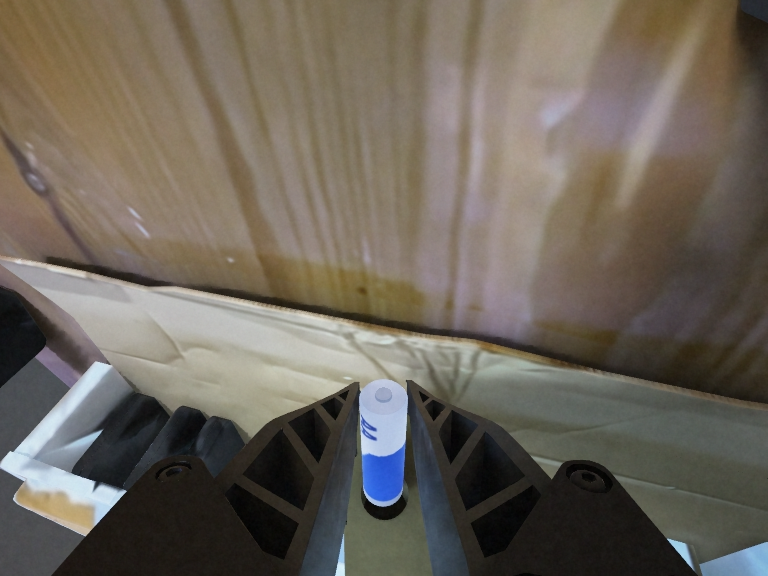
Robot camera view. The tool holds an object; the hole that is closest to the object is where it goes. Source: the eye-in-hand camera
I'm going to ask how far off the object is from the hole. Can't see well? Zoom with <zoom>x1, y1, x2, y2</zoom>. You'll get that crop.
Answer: <zoom>320, 380, 470, 530</zoom>
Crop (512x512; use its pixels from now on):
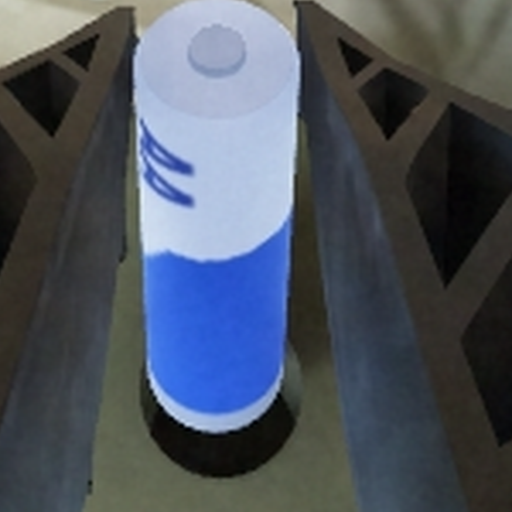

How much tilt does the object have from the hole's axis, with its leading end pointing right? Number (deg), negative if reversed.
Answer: -2

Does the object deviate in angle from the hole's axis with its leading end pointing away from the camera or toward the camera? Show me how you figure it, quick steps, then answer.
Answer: If it were straight, the object would be seen about 18° from end-on
It's seen about 29° from end-on
Its rear end leans 29 - 18 = 11° away from the camera, so its leading end points toward the camera
=> toward
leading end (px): (215, 367)
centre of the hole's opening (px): (220, 385)
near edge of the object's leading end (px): (219, 437)
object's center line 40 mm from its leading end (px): (216, 122)
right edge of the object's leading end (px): (283, 364)
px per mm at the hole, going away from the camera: 9.9
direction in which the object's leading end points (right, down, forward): [0.00, 0.84, 0.55]
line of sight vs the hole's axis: 18°
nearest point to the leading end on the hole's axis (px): (220, 368)
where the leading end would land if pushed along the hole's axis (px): (216, 385)
